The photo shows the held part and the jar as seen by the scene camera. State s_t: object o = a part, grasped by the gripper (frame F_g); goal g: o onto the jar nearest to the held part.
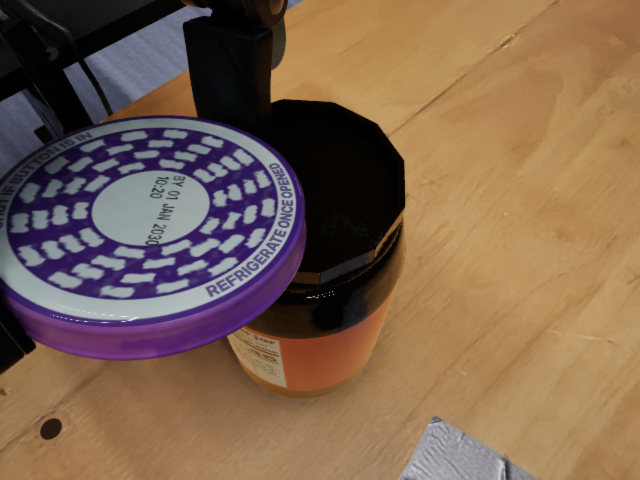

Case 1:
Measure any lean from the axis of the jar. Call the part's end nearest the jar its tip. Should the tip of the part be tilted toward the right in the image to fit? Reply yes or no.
yes
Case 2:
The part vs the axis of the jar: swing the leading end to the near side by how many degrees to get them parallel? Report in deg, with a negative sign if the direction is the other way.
-12
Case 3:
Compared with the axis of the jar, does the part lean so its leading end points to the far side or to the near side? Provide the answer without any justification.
Near side
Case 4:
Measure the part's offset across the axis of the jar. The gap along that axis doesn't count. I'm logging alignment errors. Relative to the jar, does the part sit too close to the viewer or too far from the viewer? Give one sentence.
It sits too close to the viewer.
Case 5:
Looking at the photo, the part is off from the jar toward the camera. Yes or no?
Yes
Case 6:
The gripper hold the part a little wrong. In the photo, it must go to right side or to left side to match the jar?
Right side
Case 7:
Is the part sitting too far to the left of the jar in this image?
Yes
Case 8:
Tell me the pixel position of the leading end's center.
[157, 228]
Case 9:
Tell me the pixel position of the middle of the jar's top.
[298, 176]
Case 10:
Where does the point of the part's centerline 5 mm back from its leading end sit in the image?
[153, 211]
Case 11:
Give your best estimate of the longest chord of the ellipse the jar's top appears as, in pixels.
215 px
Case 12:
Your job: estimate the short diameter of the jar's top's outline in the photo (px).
172 px
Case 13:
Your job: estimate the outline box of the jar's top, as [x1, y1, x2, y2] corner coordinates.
[190, 99, 405, 271]
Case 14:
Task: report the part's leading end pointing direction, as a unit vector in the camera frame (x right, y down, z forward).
[-0.09, 0.69, 0.72]
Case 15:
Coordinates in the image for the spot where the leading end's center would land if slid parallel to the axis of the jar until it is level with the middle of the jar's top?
[173, 257]
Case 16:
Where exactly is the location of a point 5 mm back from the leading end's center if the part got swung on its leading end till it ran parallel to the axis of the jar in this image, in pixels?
[150, 216]
